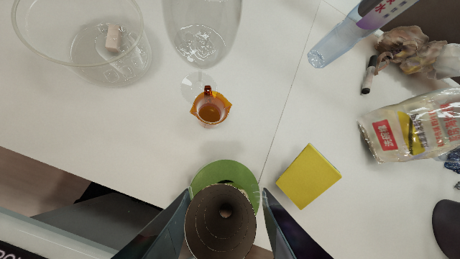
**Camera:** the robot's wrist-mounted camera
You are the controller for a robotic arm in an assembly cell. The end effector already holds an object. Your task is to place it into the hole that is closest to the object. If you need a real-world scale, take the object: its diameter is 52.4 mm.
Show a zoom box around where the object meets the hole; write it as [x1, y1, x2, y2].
[150, 59, 350, 259]
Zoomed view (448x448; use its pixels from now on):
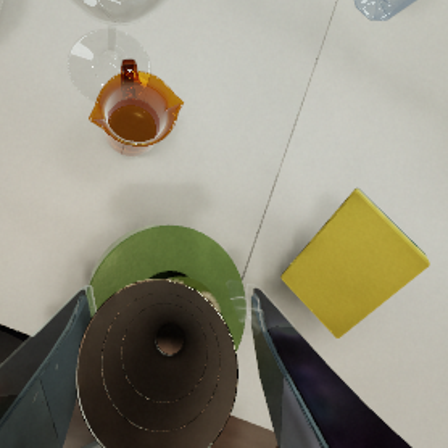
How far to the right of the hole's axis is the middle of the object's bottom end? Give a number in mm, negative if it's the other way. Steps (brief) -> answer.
Leading end at [180, 320], hole at [169, 310]
Gap along the axis ≈ 29.6 mm
Pushed straight in, it lands at [170, 308]
Its miss has a component of 1.5 px to the right
Scale that way ≈ 1.37 px/mm
Offset = 1.5 / 1.37 = 1.1 mm
Answer: 1.1
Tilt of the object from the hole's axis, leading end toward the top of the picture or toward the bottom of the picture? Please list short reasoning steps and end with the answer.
Leading end at [180, 320]
50 mm back along its center line: [174, 330]
If it were straight, that would be at [204, 352]
The difference has a component of 21.6 px toward the top of the picture
At about 2.27 px/mm, that's 21.6 / 2.27 = 9.5 mm
Its back end leans asin(9.5 / 50) = 11° that way, so its leading end points toward the bottom of the picture
Answer: Down
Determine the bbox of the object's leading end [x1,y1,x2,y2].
[138, 276, 222, 370]
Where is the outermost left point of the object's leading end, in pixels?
[138, 322]
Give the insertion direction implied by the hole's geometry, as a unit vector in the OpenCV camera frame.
[-0.23, 0.19, 0.96]
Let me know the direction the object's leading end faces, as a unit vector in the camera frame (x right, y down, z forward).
[0.06, 0.37, 0.93]
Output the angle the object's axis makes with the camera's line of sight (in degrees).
6°
